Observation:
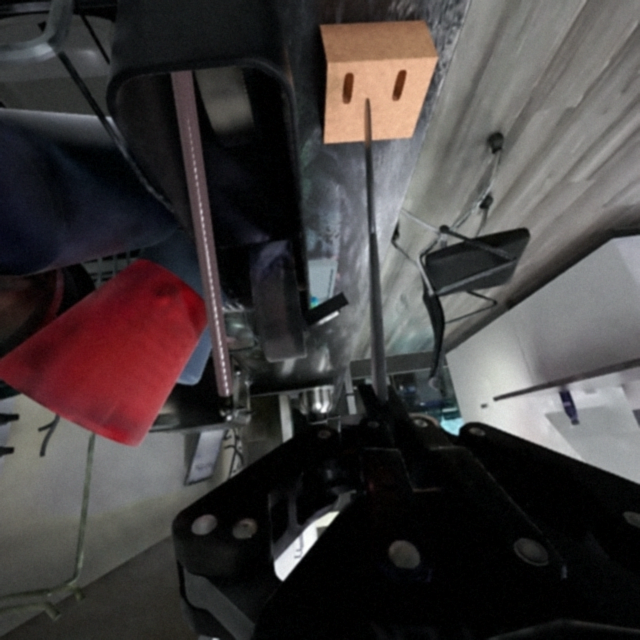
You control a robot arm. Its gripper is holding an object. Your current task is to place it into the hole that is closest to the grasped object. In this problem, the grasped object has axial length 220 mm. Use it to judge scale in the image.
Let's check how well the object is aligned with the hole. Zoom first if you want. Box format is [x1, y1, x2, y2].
[240, 0, 430, 190]
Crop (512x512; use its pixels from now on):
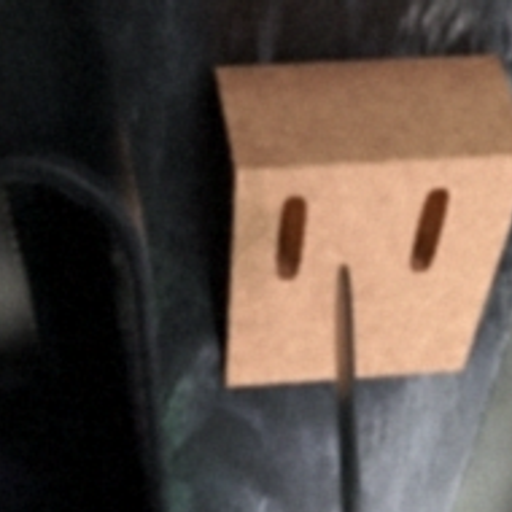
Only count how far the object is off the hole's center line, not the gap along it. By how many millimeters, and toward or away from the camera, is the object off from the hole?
5.9 mm toward the camera.
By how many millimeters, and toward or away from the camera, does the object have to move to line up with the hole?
5.9 mm away from the camera.
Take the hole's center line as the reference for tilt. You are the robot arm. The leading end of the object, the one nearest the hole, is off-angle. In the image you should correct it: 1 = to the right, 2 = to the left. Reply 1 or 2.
2
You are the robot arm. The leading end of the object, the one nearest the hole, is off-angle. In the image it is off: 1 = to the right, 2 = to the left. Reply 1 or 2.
1
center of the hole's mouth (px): (290,240)
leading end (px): (341,275)
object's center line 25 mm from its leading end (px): (344,353)
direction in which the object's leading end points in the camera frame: [0.01, -0.94, 0.34]
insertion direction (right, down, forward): [-0.12, -0.93, 0.34]
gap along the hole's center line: 25.3 mm
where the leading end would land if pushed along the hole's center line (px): (323,203)
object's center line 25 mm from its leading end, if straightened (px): (359,352)
